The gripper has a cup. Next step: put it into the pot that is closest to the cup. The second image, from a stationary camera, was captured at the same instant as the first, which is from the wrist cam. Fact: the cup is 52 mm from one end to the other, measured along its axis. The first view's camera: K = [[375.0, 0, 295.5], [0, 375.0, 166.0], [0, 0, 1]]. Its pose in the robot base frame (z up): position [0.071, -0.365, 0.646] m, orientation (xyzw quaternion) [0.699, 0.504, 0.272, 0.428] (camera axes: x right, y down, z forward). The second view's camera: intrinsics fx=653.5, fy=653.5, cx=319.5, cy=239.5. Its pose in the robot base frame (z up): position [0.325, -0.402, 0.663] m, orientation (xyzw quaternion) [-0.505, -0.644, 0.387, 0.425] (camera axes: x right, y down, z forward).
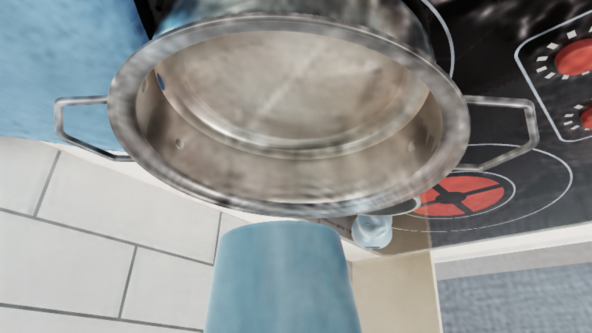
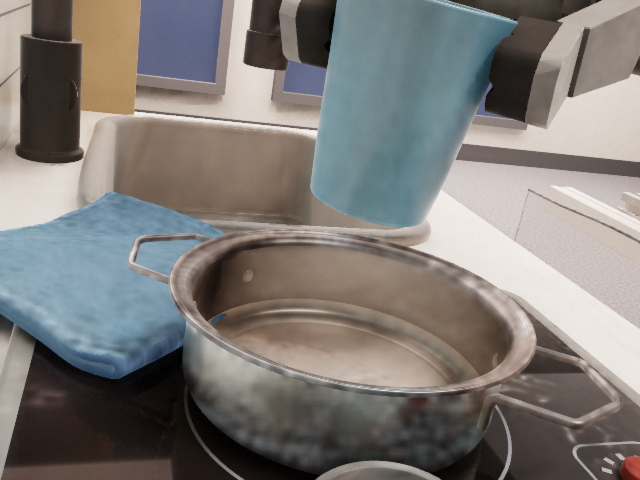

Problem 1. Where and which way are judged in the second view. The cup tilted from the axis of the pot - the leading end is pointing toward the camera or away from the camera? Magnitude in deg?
3 degrees away
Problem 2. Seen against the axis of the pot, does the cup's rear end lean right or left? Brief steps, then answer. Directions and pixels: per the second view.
Leading end at (368, 201)
30 mm back along its center line: (401, 89)
If it were straight, that would be at (390, 86)
The difference has a component of 11.7 px right
At about 4.06 px/mm, that's 11.7 / 4.06 = 2.9 mm
Its rear end leans asin(2.9 / 30) = 6° that way, so its leading end points left
=> right
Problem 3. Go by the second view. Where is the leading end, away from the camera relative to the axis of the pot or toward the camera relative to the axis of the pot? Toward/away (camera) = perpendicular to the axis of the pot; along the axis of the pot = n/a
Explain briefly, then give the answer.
The second view: leading end at (368, 201), pot at (349, 290)
The first view: leading end at (279, 241), pot at (283, 153)
Let g be the gap along the axis, d the offset away from the second view's camera, and s the offset to the right in the second view
s ≈ 0.6 mm
In the second view it looks 24.0 mm out along the axis: 0.92 g + 0.4 d = 24.0
In the first view it looks 23.2 mm out along the axis: 0.86 g - 0.47 d - 0.21 s = 23.2
Solving: g = 26.5 mm, d = -1.1 mm
=> toward
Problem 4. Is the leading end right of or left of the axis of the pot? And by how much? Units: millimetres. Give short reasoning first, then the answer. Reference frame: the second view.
Leading end at (368, 201), pot at (349, 290)
Gap along the axis ≈ 26.7 mm
Pushed straight in, it lands at (351, 292)
Its miss has a component of 2.1 px right
Scale that way ≈ 3.6 px/mm
Offset = 2.1 / 3.6 = 0.6 mm
=> 0.6 mm right
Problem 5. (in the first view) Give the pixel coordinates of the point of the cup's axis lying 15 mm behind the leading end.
(281, 301)
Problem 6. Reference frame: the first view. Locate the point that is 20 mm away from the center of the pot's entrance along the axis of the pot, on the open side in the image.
(278, 216)
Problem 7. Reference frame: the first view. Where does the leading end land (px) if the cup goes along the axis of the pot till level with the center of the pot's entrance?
(286, 154)
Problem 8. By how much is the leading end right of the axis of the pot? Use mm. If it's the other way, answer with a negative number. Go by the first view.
0.9
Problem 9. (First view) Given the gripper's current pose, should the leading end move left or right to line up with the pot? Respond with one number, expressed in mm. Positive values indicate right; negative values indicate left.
-0.9
